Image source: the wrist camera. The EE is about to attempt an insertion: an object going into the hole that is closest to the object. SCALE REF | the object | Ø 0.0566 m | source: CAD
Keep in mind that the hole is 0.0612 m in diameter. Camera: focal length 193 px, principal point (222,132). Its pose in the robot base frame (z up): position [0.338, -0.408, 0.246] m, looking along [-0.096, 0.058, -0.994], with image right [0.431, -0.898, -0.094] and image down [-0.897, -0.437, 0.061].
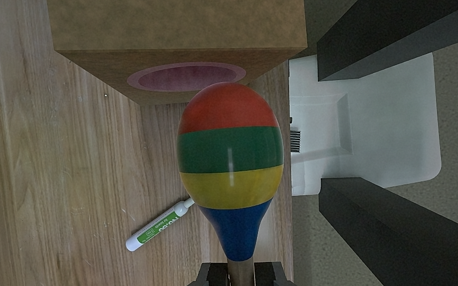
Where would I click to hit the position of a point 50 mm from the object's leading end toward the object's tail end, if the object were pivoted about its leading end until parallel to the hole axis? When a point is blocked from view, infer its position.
(232,172)
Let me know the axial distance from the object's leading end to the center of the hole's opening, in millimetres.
7.8 mm
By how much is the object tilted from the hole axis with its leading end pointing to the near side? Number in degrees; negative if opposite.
-6
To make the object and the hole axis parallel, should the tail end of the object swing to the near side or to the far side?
Far side
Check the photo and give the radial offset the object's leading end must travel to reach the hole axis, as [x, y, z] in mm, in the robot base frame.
[-11.8, 19.1, -15.2]
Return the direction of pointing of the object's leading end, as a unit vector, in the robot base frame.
[0.84, 0.52, -0.11]
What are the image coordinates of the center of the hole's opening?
(189,80)
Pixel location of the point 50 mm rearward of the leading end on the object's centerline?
(231,174)
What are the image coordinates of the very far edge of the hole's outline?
(193,89)
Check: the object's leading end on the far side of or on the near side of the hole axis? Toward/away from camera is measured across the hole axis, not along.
Near side
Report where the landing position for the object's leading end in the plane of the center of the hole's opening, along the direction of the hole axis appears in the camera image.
(221,69)
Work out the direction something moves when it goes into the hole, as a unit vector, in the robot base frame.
[0.85, 0.53, 0.00]
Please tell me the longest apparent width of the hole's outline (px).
99 px
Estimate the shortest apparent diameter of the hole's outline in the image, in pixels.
23 px
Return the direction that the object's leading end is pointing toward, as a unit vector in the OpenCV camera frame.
[-0.10, -0.99, 0.06]
